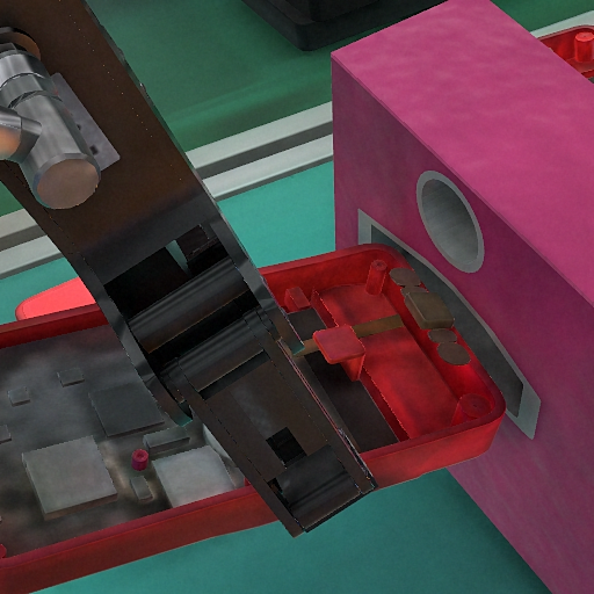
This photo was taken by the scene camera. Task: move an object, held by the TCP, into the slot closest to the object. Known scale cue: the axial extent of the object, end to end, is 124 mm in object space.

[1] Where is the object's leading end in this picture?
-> [446, 333]
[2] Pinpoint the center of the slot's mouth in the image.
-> [442, 310]
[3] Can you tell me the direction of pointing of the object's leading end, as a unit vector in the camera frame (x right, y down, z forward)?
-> [0.90, -0.21, 0.39]
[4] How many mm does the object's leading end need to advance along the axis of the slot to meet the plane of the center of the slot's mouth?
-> 6.3 mm
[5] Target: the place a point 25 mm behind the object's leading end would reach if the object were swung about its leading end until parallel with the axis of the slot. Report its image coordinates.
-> [361, 379]
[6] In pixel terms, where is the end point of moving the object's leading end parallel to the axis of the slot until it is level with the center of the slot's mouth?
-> [467, 321]
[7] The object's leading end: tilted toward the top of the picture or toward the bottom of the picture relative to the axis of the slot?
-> down
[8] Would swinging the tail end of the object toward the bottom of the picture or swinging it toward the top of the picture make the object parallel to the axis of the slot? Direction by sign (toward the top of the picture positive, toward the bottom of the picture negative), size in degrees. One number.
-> -13
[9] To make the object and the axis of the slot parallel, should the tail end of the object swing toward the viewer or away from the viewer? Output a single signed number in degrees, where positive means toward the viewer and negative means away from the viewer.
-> -6
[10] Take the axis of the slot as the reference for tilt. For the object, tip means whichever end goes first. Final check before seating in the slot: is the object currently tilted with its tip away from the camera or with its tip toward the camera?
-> It is tilted with its tip 6° away from the camera.
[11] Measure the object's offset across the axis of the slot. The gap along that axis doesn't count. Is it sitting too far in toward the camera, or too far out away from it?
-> Too far in toward the camera
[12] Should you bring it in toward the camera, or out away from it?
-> Out away from it
